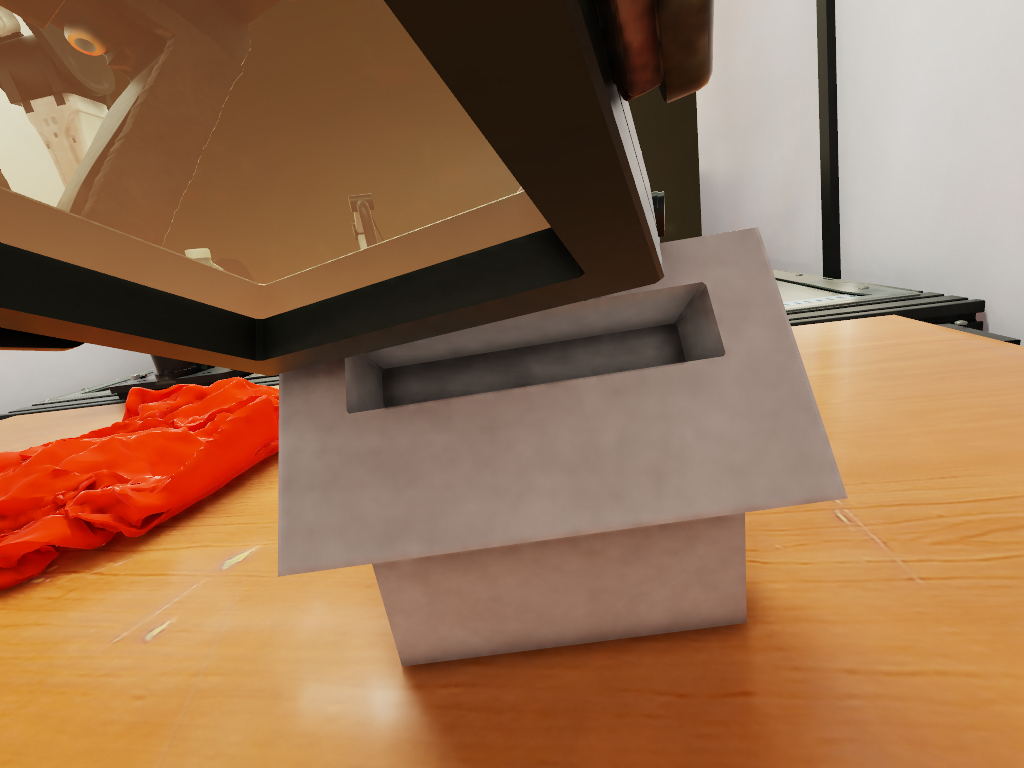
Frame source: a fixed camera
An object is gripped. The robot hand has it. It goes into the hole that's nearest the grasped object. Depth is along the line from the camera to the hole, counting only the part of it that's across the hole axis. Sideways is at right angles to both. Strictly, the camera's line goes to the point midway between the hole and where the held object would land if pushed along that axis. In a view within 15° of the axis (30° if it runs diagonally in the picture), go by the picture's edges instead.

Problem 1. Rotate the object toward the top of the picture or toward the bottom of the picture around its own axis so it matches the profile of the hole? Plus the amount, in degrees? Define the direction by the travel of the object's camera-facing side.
4° up
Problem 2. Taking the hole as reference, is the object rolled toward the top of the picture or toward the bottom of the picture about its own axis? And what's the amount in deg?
4° down
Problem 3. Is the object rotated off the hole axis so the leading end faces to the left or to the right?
Right
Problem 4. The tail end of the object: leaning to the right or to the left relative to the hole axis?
Left
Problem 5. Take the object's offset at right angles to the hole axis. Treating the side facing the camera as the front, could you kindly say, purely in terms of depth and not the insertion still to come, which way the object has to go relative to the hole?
Toward the front
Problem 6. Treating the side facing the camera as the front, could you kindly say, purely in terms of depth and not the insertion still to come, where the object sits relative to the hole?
Behind it
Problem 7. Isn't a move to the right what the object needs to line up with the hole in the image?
Yes
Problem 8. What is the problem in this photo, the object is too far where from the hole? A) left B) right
A
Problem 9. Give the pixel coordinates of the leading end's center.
(425, 297)
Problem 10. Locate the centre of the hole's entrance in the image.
(527, 347)
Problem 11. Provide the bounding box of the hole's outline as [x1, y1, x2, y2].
[344, 281, 726, 413]
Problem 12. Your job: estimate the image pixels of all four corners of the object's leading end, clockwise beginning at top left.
(272, 307), (649, 183), (665, 282), (270, 377)
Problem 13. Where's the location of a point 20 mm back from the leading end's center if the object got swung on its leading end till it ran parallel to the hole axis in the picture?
(376, 217)
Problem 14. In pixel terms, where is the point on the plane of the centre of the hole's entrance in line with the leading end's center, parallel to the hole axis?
(450, 339)
